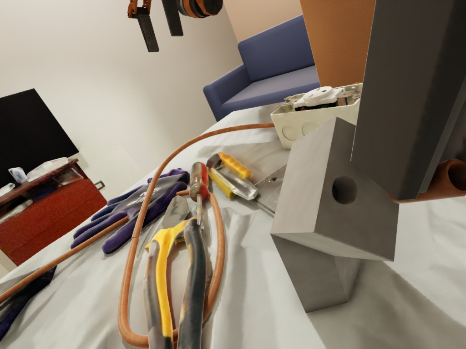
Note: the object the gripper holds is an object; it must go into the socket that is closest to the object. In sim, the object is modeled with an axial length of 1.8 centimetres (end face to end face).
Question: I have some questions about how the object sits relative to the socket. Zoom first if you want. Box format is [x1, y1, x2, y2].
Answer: [226, 109, 466, 349]
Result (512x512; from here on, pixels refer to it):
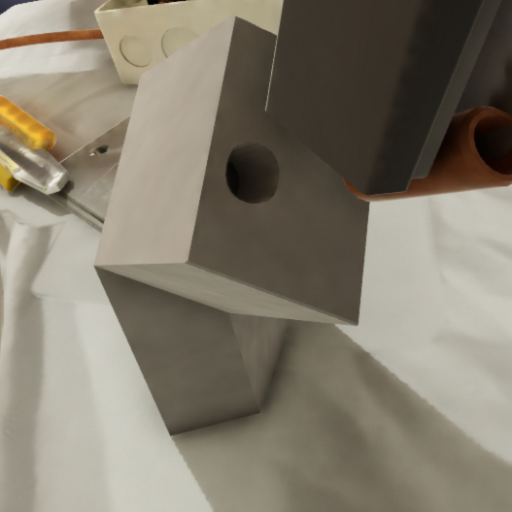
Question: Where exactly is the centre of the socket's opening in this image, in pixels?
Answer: [252, 172]
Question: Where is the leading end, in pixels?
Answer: [364, 170]
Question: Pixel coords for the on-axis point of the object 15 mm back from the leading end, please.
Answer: [474, 148]
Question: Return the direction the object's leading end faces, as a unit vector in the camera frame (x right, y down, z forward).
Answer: [-0.17, 0.21, 0.96]
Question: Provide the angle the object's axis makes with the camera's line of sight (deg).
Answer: 43°
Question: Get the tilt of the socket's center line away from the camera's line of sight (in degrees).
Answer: 41°
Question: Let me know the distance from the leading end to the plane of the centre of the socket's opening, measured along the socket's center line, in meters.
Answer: 0.022 m
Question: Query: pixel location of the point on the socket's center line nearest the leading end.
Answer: [365, 144]
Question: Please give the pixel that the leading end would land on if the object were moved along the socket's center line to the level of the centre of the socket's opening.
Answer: [251, 192]
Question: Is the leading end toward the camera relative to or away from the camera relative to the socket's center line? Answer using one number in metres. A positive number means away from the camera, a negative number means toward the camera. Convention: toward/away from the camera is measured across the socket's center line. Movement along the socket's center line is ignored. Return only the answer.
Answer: -0.002
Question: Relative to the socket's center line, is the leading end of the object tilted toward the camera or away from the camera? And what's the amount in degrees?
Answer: Away, 7°
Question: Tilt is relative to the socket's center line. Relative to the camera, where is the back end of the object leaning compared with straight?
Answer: Toward the camera
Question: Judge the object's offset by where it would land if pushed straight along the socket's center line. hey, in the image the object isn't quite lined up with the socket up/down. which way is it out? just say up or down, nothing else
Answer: down
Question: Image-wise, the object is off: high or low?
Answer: Low
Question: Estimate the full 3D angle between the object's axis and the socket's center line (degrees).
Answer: 7°
